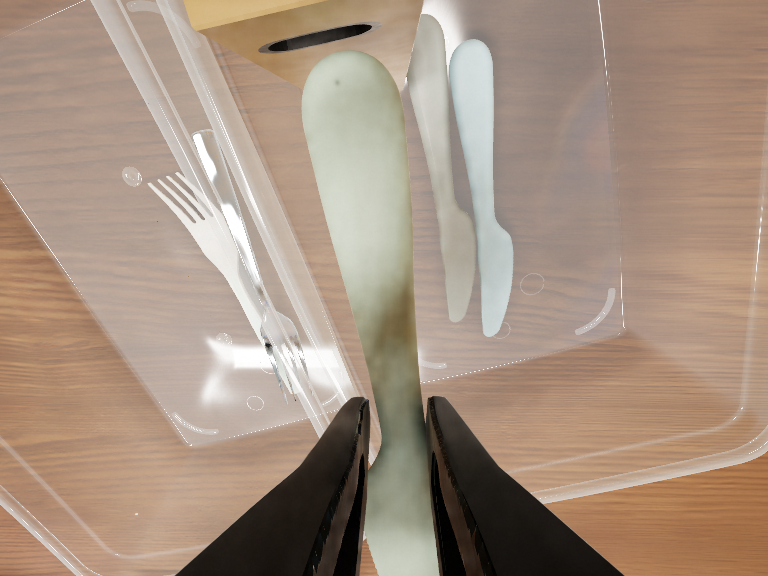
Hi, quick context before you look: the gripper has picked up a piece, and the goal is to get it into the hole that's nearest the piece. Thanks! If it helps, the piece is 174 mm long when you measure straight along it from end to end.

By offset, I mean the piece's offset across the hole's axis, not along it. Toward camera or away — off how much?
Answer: 3.2 mm toward the camera.
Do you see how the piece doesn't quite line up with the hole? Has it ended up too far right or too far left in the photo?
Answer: It's ended up too far right.
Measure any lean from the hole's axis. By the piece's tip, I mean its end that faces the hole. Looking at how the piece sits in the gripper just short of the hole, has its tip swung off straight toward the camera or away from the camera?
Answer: Its tip has swung 11.0° away from the camera.
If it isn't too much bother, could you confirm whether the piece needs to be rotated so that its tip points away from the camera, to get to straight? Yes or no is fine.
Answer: No
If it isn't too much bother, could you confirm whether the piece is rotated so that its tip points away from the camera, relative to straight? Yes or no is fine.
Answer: Yes
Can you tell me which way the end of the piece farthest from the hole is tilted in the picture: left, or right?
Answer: Left
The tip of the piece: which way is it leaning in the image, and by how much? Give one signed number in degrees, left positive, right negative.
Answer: -1.8°
